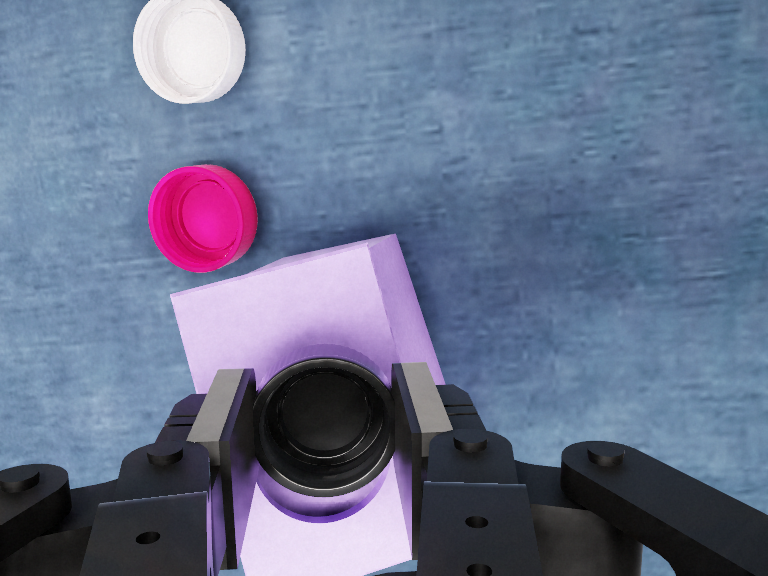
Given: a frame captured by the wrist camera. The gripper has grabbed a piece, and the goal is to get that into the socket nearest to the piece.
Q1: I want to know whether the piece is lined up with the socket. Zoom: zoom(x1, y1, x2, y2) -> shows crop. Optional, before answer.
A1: zoom(70, 126, 520, 576)
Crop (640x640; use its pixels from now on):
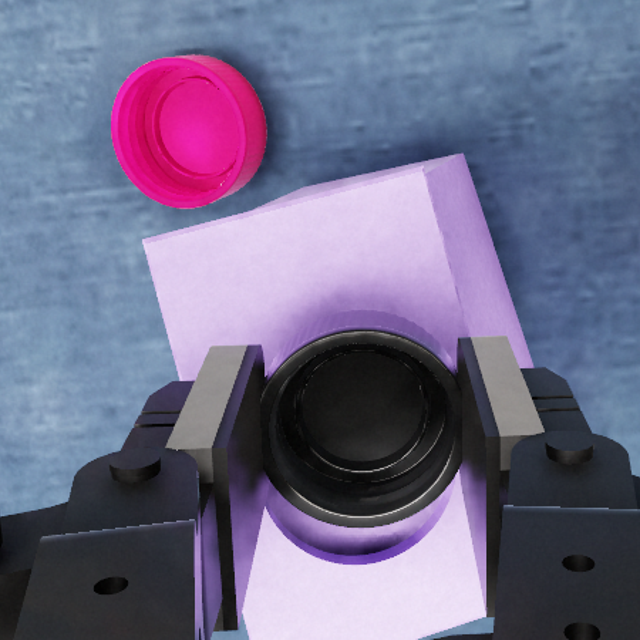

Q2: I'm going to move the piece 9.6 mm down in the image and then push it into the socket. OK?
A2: No. Tilt the piece's back end 4 degrees right and 17 degrees up in the image, pivoting on its leading end. Then make that move, and push it straight in.

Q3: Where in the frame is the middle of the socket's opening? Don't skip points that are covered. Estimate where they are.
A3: (358, 463)

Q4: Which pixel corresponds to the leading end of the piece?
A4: (362, 402)

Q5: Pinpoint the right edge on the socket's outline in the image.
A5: (457, 461)

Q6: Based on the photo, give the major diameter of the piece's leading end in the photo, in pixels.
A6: 201 px

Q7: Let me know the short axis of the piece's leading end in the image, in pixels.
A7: 187 px

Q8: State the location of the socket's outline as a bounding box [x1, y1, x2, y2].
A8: [257, 363, 456, 564]

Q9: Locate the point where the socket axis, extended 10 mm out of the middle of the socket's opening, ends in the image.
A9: (362, 473)

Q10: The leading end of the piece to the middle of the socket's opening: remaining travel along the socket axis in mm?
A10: Unclear when looking along the axis: probably 0 to 13 mm. A side view would help.

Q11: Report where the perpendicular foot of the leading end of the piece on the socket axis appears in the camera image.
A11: (360, 469)

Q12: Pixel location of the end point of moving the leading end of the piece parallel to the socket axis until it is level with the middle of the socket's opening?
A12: (360, 399)

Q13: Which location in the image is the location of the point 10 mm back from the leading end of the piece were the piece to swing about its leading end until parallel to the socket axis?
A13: (367, 409)
